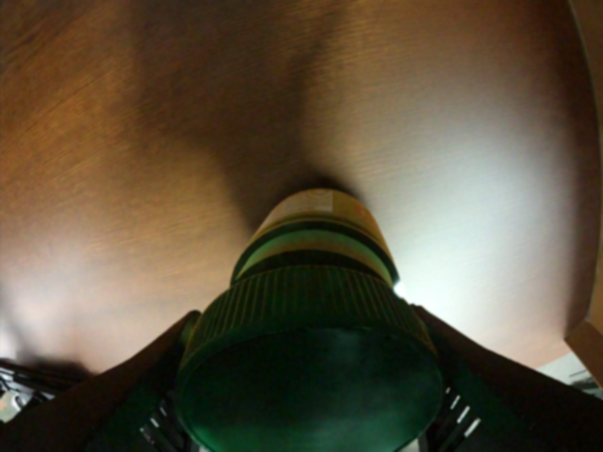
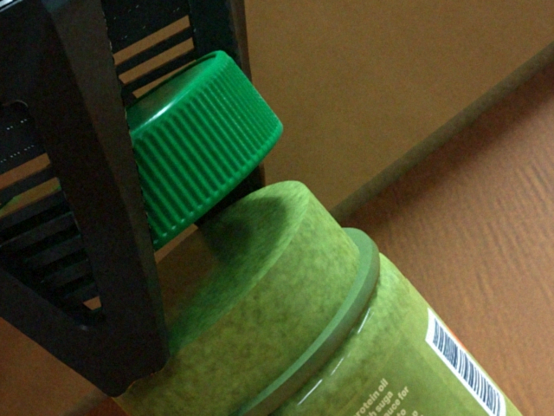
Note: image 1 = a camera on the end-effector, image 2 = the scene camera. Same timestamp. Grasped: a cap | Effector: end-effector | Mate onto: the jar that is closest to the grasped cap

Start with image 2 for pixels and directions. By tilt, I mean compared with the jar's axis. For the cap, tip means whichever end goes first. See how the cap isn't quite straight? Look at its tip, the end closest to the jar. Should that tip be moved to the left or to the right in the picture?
Right
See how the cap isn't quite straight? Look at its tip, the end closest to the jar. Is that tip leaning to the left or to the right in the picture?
Left
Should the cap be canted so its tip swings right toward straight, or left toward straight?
Right
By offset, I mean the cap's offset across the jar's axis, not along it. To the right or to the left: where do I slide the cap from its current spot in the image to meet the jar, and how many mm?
To the left, 0.8 mm
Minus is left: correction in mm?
-0.8 mm
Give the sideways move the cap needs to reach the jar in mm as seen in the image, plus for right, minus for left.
-0.8 mm
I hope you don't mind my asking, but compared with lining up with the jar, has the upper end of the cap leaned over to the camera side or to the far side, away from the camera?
Far side
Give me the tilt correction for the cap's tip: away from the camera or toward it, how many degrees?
Away from the camera, 6°
